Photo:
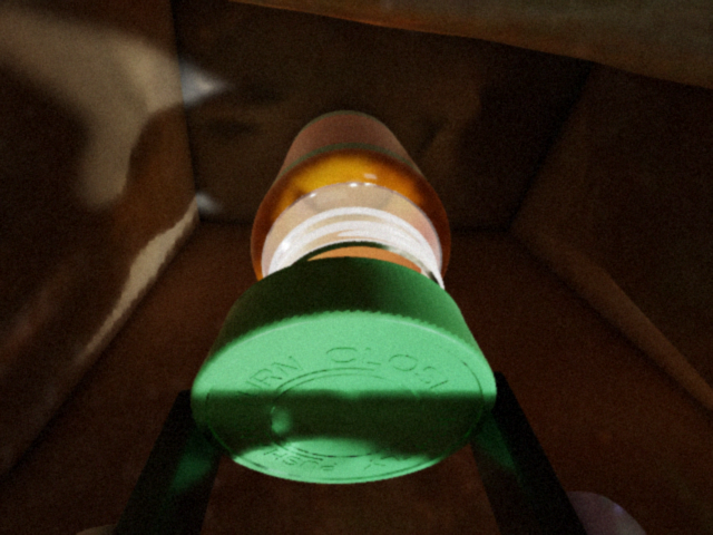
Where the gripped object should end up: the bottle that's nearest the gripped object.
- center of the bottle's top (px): (357, 320)
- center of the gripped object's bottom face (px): (345, 356)
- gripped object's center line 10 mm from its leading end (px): (346, 388)
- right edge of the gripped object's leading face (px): (464, 350)
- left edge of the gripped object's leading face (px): (225, 363)
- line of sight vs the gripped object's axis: 51°
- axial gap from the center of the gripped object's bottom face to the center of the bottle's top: 17.6 mm
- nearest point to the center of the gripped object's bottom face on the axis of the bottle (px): (360, 362)
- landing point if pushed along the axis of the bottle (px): (344, 314)

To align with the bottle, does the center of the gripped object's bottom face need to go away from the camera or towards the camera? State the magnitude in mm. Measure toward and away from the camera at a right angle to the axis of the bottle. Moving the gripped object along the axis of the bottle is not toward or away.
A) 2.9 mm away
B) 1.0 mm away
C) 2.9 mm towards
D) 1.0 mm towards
A

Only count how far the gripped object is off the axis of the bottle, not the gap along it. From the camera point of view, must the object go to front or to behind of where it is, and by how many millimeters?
To behind, 2.9 mm

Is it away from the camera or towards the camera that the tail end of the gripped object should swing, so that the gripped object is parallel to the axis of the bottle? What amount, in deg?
0°

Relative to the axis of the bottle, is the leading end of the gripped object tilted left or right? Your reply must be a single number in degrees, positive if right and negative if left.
1

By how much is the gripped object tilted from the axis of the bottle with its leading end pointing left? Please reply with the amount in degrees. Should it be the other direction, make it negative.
-1
